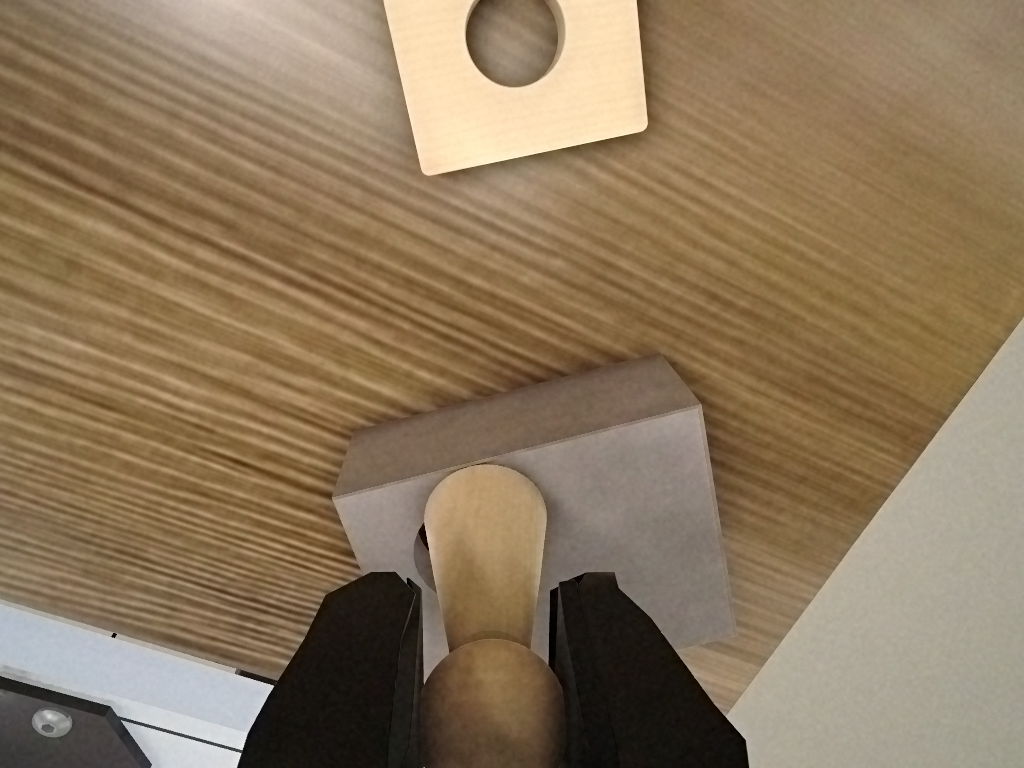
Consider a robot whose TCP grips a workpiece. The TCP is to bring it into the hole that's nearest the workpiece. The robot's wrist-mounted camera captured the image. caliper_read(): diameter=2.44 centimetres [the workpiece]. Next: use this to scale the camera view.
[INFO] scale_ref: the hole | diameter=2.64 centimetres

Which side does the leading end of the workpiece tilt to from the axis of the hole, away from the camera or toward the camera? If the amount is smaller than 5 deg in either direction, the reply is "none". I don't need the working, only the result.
none
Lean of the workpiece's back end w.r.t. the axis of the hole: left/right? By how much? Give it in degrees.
Left, 1 deg
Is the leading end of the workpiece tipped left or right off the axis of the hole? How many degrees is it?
Right, 1 deg
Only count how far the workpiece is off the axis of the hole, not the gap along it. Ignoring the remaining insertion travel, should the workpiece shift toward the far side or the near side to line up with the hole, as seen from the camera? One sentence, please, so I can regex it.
It should shift toward the far side.
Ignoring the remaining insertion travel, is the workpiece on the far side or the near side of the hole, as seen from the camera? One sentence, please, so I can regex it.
It is on the near side.
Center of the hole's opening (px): x=478, y=552
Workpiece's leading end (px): x=485, y=518
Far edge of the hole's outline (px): x=480, y=604
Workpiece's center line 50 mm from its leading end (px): x=492, y=720
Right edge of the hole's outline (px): x=542, y=548
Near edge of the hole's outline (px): x=475, y=496
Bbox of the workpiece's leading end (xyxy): [424, 463, 546, 569]
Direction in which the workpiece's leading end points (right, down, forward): [-0.05, -0.36, 0.93]
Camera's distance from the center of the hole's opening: 14.7 cm
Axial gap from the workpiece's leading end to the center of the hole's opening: 1 mm
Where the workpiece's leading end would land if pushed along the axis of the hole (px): x=485, y=516
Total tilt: 1 deg
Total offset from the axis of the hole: 9 mm
